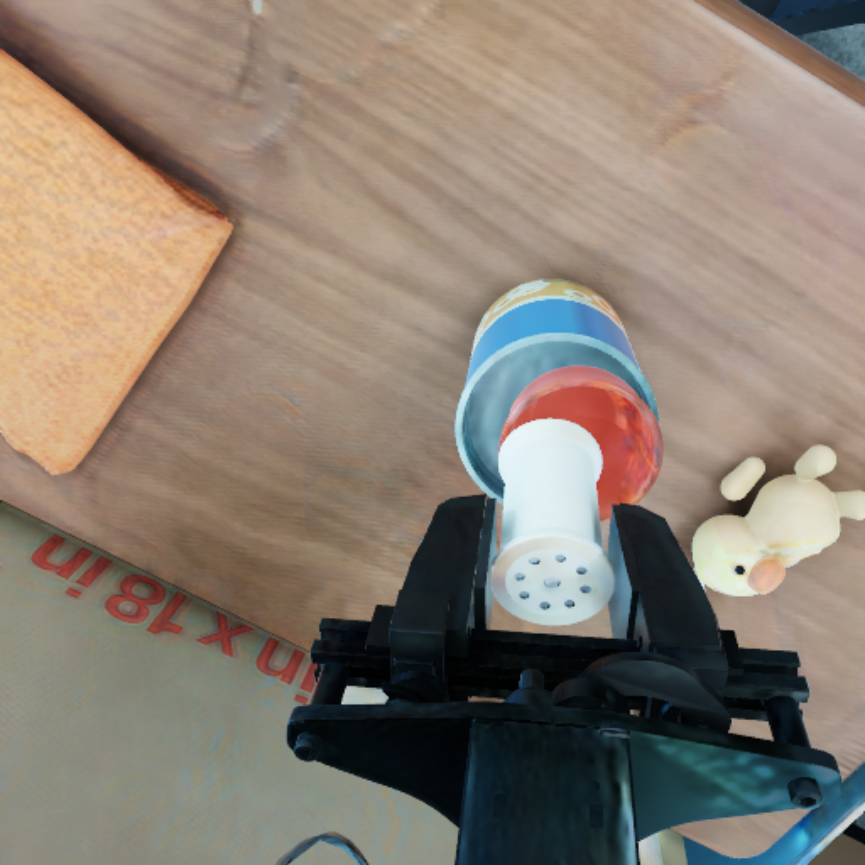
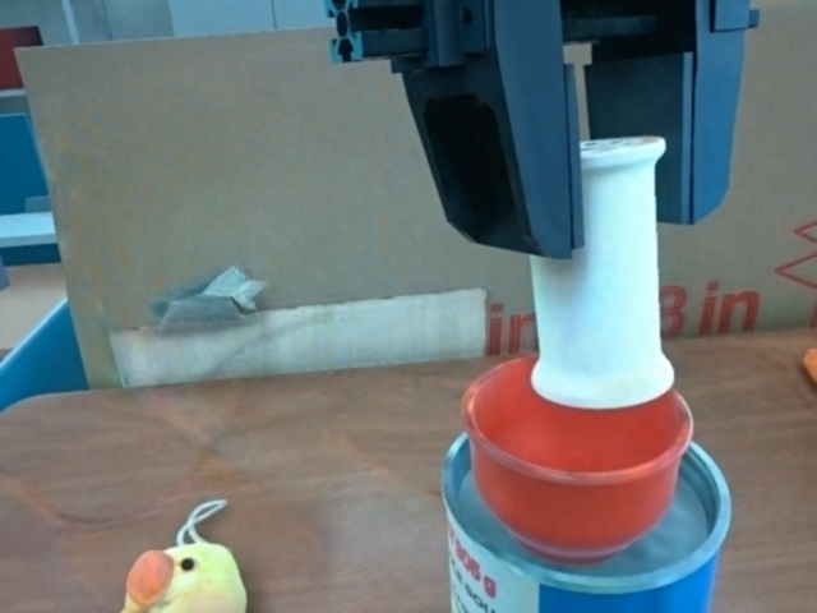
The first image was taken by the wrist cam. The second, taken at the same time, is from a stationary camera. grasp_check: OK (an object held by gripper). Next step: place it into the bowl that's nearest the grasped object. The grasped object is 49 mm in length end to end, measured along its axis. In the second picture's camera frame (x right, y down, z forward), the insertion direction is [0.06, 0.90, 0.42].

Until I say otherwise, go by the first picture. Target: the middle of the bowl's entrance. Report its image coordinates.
(580, 455)

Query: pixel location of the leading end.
(549, 461)

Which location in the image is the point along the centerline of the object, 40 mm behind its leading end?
(551, 556)

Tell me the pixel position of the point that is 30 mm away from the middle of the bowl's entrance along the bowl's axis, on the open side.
(587, 507)

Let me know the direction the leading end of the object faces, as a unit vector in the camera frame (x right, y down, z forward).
[0.11, -0.55, 0.83]

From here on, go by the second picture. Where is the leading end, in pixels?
(600, 378)

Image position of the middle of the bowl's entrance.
(573, 405)

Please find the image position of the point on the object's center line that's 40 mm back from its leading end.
(587, 193)

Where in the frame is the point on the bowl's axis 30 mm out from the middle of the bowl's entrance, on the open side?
(579, 273)

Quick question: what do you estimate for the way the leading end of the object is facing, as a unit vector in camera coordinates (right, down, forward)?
[0.15, 0.95, 0.28]

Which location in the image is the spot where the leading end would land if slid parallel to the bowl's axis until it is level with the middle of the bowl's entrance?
(600, 390)

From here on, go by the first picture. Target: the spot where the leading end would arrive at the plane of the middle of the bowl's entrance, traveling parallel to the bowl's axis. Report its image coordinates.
(549, 456)

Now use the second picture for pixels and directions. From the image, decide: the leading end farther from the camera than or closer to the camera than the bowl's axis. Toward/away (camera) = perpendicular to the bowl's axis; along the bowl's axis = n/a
farther

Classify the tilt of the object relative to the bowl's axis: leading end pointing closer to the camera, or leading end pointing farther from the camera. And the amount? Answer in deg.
closer, 7°

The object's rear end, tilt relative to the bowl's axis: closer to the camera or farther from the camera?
farther

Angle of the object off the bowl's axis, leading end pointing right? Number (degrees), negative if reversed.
7
